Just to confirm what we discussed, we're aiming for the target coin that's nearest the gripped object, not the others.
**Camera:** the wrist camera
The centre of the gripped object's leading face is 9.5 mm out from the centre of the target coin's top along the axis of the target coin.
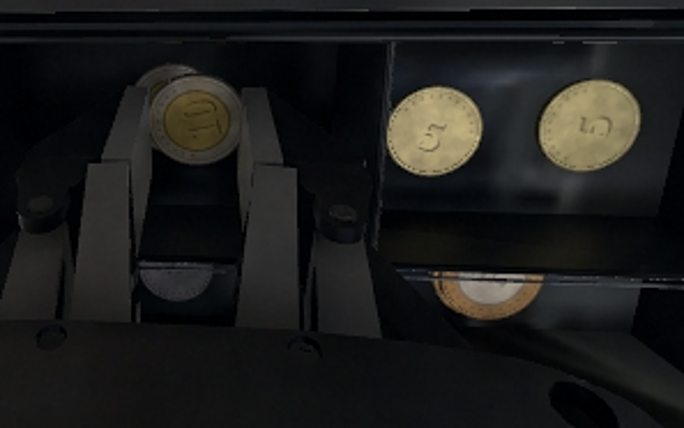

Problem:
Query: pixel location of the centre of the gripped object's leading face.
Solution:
(196, 118)

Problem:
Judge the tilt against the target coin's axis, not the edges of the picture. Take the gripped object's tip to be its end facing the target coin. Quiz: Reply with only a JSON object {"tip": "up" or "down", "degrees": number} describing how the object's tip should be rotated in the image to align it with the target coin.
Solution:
{"tip": "down", "degrees": 12}

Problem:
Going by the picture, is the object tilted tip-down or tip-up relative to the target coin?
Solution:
tip-up

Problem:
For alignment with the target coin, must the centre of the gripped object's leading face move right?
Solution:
no

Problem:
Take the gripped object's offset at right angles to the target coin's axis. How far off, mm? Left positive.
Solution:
-7.1 mm

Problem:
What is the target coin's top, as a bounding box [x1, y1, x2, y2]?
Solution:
[127, 64, 219, 153]

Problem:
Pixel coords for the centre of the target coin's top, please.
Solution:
(173, 109)

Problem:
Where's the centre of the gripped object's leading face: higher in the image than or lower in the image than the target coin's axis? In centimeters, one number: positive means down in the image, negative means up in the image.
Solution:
0.04

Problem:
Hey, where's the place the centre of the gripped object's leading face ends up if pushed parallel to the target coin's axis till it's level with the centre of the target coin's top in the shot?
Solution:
(197, 111)
